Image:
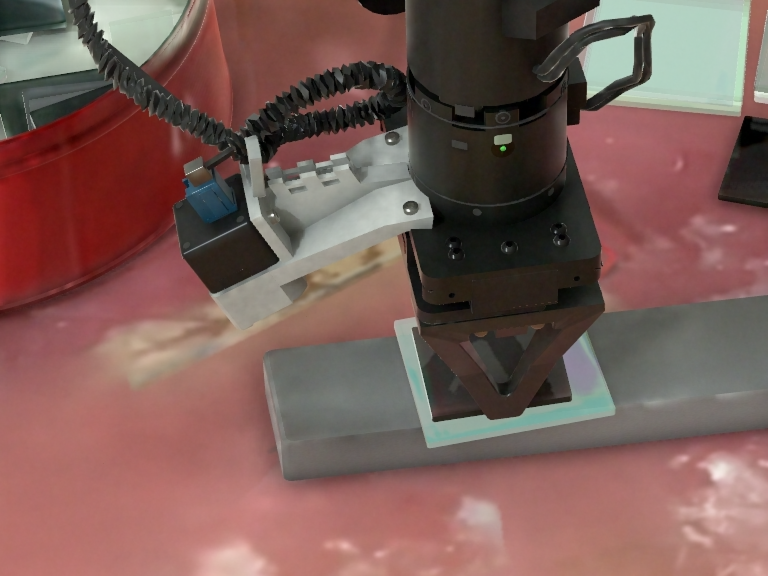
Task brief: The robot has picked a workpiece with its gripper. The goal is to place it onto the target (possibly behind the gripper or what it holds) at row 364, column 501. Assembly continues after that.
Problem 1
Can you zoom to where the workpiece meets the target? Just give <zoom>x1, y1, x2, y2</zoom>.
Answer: <zoom>310, 160, 680, 530</zoom>
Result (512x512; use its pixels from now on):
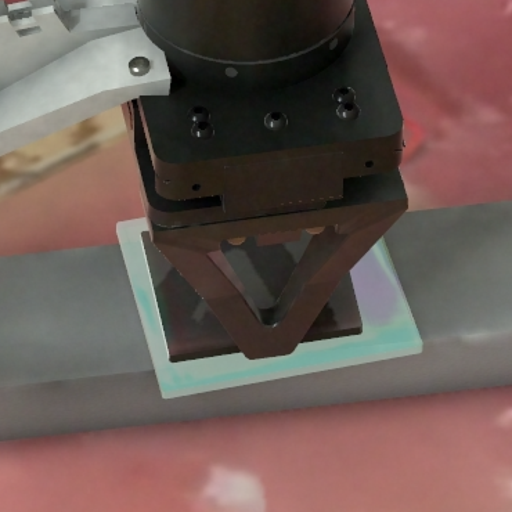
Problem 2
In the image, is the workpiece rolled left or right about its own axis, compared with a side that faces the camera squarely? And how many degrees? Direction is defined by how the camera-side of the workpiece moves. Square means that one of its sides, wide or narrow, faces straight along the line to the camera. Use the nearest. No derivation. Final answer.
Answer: right, 11°
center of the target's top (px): (264, 282)
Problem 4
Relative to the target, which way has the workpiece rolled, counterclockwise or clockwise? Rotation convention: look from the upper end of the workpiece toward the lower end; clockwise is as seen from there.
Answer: clockwise
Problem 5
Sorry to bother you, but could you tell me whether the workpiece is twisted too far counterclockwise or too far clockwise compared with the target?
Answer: Clockwise
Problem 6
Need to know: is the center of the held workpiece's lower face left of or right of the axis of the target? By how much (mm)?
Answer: left, 3 mm
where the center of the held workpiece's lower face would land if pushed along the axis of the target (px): (252, 313)
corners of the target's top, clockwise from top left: (109, 221), (361, 178), (424, 346), (162, 392)
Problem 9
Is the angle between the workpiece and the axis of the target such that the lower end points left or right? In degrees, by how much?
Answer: 0°
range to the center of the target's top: 120.5 cm
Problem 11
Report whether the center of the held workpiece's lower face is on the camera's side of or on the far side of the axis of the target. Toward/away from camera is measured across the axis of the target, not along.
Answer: camera's side
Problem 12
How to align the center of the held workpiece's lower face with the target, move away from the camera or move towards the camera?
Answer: away
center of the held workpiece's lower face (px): (252, 286)
